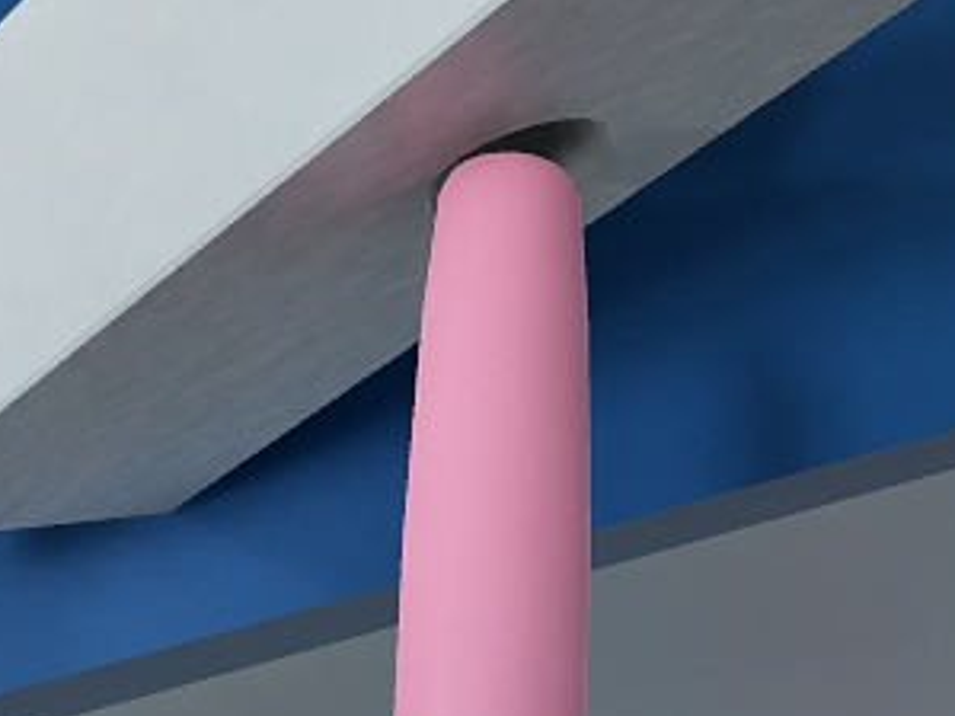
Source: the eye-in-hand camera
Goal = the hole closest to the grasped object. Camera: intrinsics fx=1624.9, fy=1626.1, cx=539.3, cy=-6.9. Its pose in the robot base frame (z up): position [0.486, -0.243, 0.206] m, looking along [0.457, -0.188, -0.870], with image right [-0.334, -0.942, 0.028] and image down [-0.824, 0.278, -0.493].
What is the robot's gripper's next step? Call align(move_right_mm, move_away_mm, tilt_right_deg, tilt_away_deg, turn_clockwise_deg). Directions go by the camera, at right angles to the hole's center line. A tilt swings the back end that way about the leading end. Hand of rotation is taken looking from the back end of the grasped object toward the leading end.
align(1.4, 7.9, 19, 12, 0)
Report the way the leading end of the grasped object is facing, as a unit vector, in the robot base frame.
[0.92, -0.35, -0.14]
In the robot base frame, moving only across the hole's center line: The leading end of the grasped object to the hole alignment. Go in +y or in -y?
-y
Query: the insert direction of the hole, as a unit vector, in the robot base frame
[1.00, 0.00, 0.00]
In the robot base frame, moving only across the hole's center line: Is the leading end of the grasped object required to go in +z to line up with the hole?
no
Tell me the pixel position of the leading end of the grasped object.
(510, 185)
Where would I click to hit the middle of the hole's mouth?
(521, 170)
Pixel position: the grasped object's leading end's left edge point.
(441, 191)
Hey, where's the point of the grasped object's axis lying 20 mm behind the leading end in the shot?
(502, 413)
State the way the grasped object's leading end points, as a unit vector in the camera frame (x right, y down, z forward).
[0.02, -0.79, 0.61]
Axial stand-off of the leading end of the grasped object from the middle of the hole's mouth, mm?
4 mm
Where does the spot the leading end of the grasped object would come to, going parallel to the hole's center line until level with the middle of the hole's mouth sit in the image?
(495, 143)
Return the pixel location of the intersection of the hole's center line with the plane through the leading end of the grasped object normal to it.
(536, 211)
